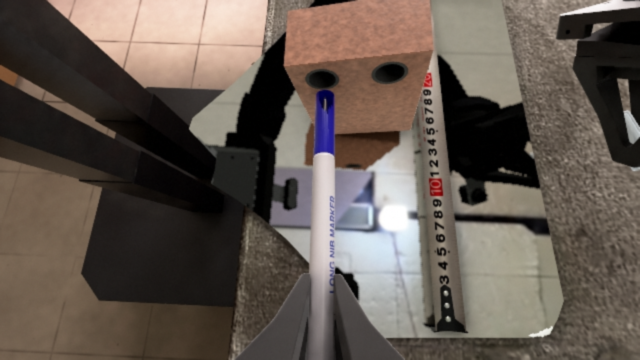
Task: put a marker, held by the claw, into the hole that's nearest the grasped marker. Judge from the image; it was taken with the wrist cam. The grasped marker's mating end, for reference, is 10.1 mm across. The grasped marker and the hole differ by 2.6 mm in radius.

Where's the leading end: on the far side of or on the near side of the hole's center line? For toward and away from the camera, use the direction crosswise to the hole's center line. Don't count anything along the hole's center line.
near side
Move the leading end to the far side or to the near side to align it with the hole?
far side
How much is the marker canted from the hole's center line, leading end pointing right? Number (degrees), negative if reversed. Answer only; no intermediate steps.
-1
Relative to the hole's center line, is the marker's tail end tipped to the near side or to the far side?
near side
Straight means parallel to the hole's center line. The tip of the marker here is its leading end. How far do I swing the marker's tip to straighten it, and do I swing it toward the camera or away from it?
11°, toward the camera
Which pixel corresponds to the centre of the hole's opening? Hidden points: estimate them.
(322, 79)
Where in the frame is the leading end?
(325, 96)
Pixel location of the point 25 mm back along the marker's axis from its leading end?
(324, 134)
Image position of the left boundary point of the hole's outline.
(308, 79)
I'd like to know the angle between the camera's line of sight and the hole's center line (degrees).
55 degrees
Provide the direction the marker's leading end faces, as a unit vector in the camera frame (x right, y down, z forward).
[0.02, -0.91, 0.42]
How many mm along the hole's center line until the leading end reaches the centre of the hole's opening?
11.3 mm
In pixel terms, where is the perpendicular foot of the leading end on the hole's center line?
(321, 97)
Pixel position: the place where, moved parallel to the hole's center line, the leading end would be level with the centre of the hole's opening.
(325, 77)
